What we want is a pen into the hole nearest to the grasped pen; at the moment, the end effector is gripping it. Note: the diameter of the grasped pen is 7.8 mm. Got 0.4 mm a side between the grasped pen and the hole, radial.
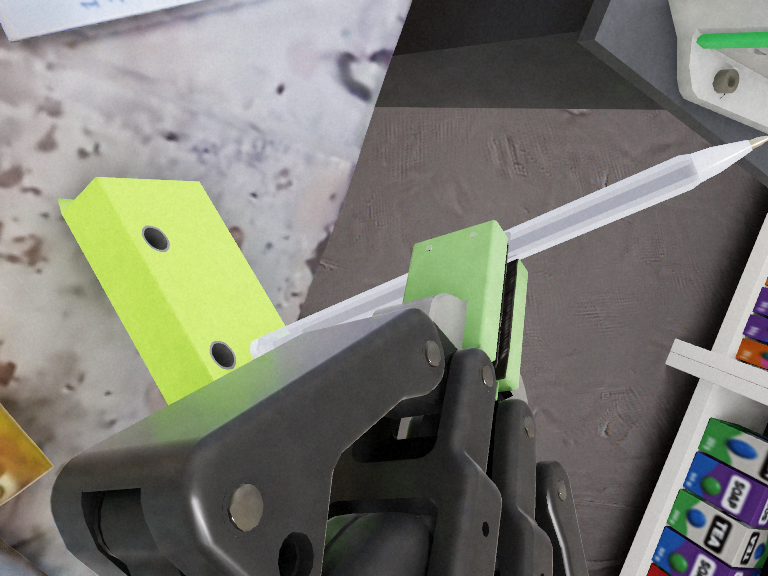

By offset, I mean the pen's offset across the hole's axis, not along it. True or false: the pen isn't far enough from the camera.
True
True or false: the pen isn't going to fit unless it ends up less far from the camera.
False
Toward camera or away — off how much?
3.7 mm toward the camera.
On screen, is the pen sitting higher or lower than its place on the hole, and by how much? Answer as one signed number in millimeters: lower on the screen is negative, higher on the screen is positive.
-5.7 mm
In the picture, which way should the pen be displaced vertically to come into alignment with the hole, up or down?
Up
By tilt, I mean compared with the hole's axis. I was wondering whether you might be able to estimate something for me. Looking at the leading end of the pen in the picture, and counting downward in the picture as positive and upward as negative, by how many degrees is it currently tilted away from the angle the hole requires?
-11°
